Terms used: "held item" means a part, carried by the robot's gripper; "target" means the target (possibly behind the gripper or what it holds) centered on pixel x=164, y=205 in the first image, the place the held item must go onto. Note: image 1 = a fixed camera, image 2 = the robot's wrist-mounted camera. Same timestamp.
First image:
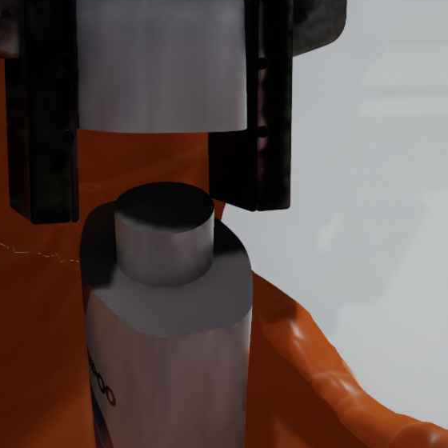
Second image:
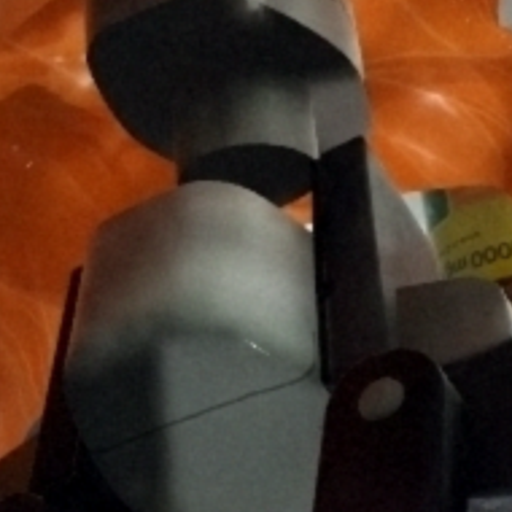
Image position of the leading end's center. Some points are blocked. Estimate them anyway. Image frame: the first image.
(147, 125)
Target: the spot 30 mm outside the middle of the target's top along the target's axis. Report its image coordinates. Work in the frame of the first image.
(163, 51)
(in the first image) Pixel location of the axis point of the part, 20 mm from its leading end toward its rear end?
(145, 3)
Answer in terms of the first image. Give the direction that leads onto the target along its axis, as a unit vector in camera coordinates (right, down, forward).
[-0.06, 0.83, 0.55]
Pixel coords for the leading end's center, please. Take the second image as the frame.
(247, 329)
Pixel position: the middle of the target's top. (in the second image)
(248, 182)
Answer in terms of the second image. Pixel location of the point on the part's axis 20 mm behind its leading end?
(244, 460)
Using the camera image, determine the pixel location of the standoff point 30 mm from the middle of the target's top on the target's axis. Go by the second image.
(273, 412)
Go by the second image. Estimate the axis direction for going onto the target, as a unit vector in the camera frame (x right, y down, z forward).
[-0.11, -0.91, 0.39]
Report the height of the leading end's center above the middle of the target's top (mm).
18.1 mm
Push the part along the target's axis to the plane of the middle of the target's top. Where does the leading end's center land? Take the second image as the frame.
(234, 197)
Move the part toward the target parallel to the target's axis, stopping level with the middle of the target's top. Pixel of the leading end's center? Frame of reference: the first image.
(149, 215)
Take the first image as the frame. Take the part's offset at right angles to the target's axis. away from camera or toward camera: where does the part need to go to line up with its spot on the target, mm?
away from camera, 3.2 mm
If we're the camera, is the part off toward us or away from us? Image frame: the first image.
toward us
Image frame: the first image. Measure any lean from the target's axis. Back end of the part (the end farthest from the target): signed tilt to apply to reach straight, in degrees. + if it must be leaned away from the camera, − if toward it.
-24.5°
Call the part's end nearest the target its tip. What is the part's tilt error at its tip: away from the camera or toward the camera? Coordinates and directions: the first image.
The tip is off by 24.5° toward the camera.
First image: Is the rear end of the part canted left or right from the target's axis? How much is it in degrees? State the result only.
Left, 0.3°
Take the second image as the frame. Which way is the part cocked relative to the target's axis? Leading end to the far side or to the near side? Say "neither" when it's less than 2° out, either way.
Far side
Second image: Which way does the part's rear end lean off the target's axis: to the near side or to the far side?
Near side
